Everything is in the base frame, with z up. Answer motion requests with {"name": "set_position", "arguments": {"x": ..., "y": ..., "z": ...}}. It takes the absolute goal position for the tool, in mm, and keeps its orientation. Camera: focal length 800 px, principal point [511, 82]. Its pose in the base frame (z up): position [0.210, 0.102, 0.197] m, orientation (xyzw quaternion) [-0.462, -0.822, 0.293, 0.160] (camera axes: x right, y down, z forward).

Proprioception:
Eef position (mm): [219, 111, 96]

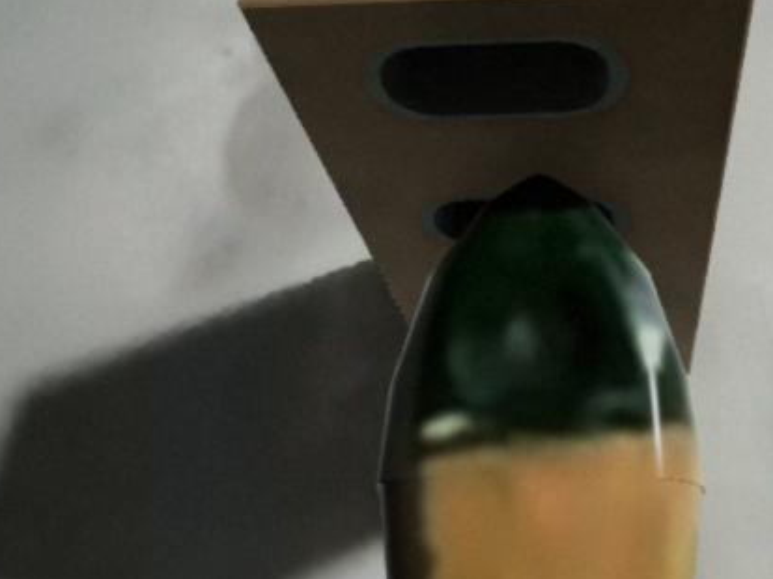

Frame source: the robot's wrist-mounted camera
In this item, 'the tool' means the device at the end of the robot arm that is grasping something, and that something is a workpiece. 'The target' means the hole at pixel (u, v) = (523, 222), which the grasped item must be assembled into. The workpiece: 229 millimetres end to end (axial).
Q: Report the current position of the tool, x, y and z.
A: [219, 111, 96]

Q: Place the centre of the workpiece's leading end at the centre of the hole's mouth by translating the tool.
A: {"name": "set_position", "arguments": {"x": 217, "y": 107, "z": 76}}
